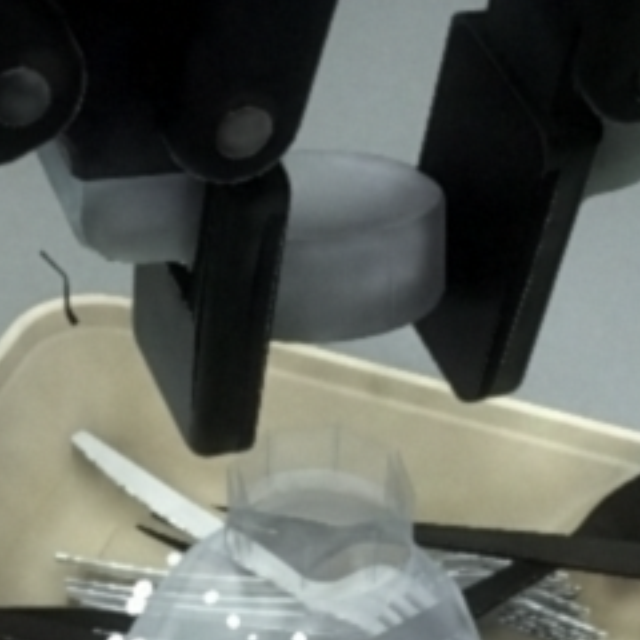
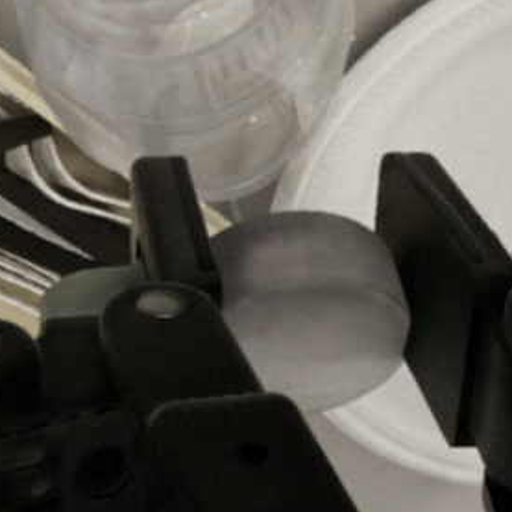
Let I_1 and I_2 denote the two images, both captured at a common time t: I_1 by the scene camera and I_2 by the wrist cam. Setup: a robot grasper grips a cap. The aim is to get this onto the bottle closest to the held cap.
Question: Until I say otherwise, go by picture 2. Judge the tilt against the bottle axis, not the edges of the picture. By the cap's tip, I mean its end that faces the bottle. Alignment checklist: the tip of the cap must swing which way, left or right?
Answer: left
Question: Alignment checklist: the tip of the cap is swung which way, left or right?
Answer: right
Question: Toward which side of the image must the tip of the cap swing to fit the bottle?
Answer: Left
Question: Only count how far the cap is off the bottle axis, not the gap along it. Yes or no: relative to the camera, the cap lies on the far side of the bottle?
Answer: Yes
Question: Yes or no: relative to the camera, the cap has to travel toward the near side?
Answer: Yes
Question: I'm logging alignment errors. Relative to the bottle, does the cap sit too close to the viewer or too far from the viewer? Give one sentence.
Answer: It sits too far from the viewer.
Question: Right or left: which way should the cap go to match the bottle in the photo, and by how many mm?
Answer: Left, 2.0 mm
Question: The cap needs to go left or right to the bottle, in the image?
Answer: Left
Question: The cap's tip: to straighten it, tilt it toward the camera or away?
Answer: Away, by 13°.
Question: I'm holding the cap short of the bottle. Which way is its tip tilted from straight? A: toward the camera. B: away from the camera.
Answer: A
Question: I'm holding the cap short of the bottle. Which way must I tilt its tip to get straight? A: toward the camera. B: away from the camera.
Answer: B
